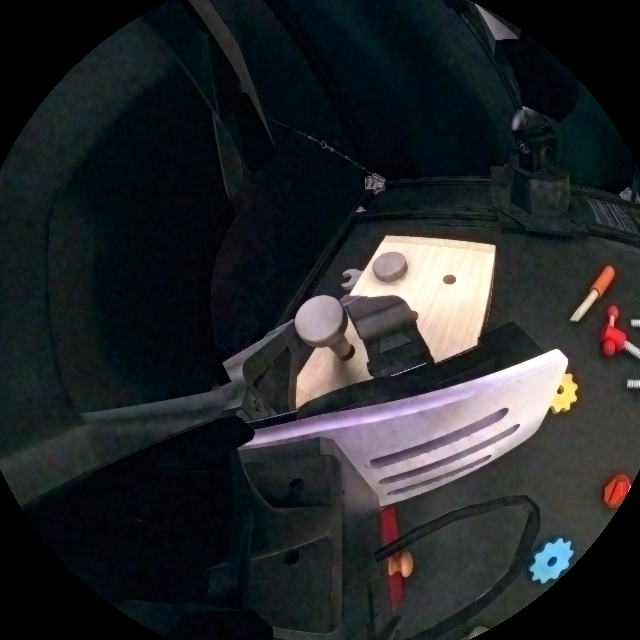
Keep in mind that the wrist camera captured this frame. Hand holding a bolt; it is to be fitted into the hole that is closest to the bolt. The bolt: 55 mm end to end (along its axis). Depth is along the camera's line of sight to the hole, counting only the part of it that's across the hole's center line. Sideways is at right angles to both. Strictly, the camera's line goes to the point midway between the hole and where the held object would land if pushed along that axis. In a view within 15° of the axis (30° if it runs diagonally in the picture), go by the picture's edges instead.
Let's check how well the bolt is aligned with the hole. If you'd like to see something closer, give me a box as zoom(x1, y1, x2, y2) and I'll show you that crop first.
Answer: zoom(280, 290, 380, 390)
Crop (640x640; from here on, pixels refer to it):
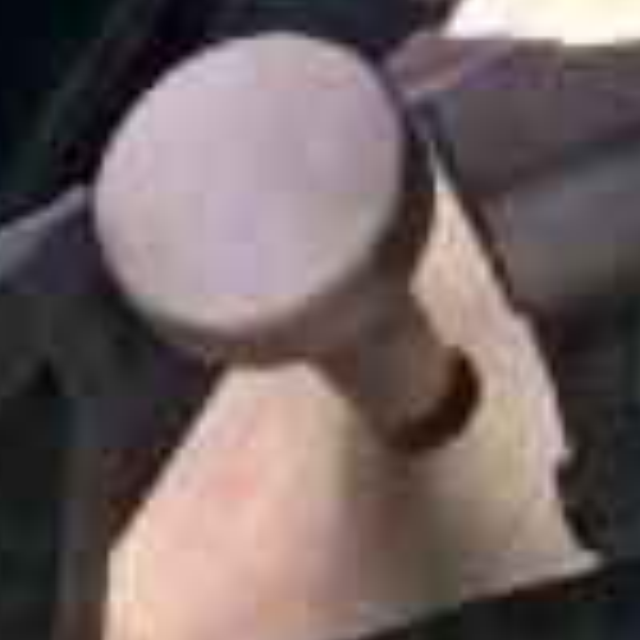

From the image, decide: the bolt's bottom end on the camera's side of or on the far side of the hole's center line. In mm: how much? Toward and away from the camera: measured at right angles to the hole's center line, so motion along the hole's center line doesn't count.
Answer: 3.4 mm to the far side

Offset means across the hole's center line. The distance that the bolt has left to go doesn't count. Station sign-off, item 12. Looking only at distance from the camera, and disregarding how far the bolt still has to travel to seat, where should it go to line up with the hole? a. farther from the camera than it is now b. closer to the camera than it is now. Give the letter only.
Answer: b

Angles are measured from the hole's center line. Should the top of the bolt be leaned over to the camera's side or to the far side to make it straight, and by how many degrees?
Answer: To the far side, 11 degrees.

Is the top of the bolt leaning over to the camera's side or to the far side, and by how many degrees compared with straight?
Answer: To the camera's side, 11 degrees.

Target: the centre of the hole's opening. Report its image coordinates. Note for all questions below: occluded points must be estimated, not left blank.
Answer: [421, 398]

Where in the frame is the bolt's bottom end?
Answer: [398, 373]

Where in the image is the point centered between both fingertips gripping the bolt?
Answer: [254, 141]

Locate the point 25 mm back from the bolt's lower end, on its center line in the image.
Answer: [337, 294]

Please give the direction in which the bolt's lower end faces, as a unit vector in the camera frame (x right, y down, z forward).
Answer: [0.35, 0.46, 0.82]

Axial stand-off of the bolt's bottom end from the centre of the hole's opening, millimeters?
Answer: 2.7 mm

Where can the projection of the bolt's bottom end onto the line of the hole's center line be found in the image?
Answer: [414, 388]

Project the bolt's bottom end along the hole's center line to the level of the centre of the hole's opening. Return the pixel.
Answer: [406, 383]
